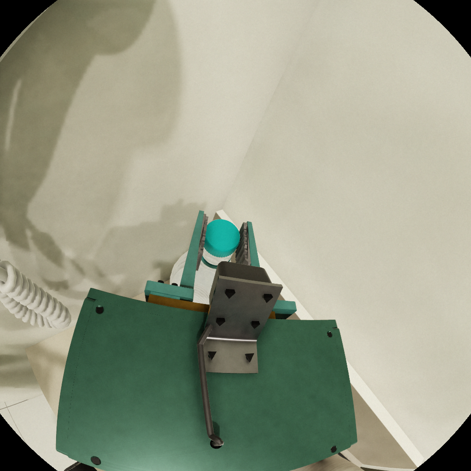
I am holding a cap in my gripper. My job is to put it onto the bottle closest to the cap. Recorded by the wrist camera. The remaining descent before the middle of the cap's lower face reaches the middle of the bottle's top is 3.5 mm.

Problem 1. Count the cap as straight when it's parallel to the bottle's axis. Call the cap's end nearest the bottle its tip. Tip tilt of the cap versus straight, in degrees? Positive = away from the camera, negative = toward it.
+8°
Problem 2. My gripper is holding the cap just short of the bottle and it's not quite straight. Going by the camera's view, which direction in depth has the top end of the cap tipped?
Toward the camera
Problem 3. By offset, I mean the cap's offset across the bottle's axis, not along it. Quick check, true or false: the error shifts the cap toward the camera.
False
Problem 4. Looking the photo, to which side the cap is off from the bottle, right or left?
Left
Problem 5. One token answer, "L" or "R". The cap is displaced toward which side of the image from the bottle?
L
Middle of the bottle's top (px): (219, 245)
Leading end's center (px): (219, 240)
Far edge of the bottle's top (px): (224, 234)
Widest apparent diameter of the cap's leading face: 36 px
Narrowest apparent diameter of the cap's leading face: 31 px
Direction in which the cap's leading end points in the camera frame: [-0.29, 0.48, 0.83]
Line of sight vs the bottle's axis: 37°
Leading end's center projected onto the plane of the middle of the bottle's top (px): (218, 242)
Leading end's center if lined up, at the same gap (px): (220, 243)
